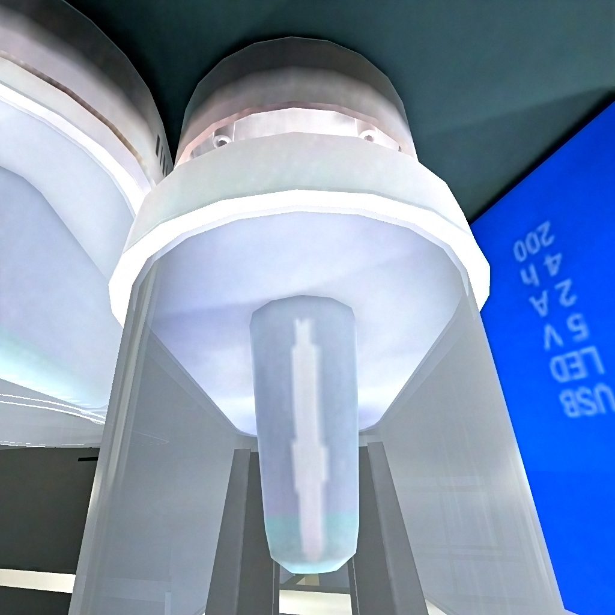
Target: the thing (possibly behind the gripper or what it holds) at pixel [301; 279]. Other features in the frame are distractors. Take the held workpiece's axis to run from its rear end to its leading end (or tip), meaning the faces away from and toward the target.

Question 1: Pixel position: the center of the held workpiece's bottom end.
(304, 352)

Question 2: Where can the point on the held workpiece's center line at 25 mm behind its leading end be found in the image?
(307, 421)

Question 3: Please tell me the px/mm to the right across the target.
2.1

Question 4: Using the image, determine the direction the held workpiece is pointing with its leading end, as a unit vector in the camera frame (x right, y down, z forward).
[-0.05, -0.86, 0.50]

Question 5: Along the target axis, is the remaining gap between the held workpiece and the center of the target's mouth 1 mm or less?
no

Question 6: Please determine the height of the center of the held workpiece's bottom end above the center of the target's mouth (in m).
0.042

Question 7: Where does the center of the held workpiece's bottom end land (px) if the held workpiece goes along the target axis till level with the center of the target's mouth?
(301, 254)

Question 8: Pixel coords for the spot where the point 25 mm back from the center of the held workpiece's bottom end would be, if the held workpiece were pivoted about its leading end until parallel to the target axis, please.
(306, 423)

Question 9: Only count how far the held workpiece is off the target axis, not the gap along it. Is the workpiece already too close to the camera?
Yes

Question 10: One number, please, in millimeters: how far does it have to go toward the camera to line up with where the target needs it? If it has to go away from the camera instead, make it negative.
-22 mm

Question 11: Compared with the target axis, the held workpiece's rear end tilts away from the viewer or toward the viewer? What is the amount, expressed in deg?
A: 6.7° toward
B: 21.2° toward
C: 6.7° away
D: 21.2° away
A

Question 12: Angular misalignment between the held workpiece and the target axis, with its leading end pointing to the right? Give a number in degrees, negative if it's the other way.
-0.6

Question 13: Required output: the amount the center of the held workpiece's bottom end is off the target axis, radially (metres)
0.022
